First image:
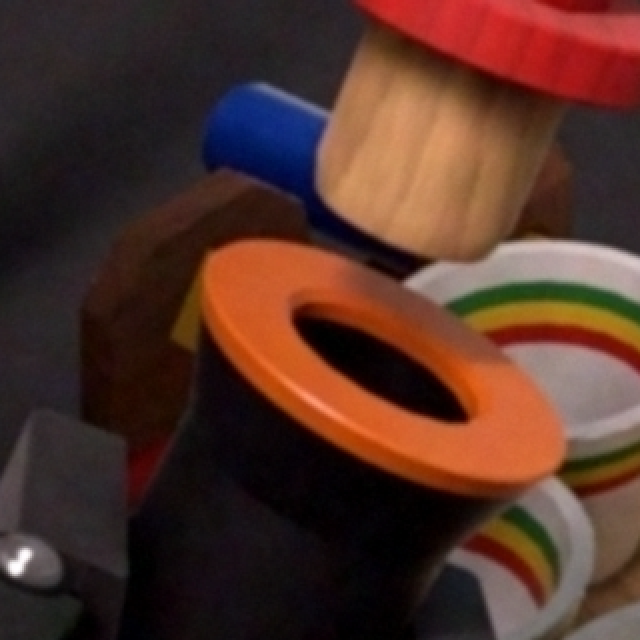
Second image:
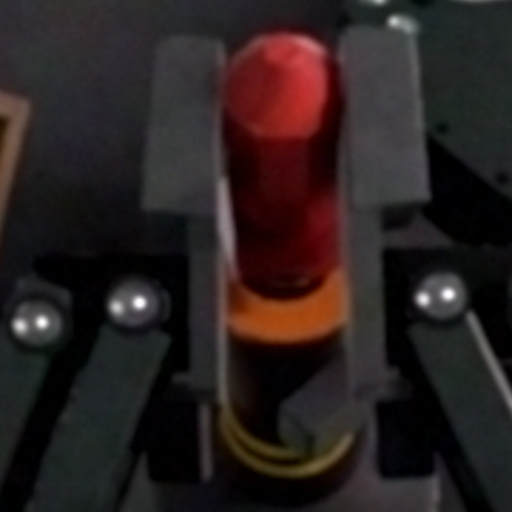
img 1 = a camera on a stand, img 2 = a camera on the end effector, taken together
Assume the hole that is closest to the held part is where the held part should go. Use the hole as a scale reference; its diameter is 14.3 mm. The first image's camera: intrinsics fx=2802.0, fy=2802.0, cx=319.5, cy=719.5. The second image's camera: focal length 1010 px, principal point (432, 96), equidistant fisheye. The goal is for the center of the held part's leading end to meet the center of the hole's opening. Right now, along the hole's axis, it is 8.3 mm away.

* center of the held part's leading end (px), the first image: (401, 222)
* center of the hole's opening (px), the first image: (390, 354)
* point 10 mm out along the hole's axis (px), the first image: (459, 231)
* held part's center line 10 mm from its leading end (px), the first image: (459, 84)
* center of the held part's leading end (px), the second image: (285, 248)
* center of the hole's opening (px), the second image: (281, 257)
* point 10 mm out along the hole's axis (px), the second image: (279, 220)
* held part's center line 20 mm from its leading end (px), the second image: (284, 176)
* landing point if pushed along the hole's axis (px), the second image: (286, 278)
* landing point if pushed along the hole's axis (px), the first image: (345, 324)

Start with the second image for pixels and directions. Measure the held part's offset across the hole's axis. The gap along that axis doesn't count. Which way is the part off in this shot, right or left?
It's off to the right.

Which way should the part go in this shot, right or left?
It should go left.

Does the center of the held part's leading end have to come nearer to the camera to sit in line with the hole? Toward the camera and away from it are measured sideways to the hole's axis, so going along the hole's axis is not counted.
no

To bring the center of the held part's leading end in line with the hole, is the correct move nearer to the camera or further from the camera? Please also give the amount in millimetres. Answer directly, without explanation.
3.7 mm further

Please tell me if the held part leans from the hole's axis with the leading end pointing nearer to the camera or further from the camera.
further

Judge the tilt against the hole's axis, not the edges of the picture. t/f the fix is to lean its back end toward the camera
false
